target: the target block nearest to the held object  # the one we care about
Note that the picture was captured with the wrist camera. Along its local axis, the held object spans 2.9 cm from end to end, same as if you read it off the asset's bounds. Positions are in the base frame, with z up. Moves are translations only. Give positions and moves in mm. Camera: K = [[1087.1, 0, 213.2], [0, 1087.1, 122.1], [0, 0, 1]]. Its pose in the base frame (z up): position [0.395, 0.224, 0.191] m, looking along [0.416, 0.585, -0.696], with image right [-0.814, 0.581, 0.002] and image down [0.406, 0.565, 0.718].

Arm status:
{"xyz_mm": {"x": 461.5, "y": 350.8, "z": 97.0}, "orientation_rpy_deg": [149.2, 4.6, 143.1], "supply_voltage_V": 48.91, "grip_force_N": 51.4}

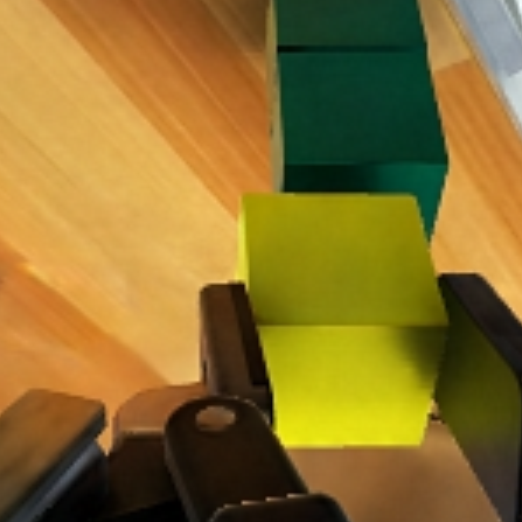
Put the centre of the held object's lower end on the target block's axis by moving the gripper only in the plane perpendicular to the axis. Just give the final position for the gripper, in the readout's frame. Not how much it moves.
{"x": 456.6, "y": 357.6, "z": 97.0}
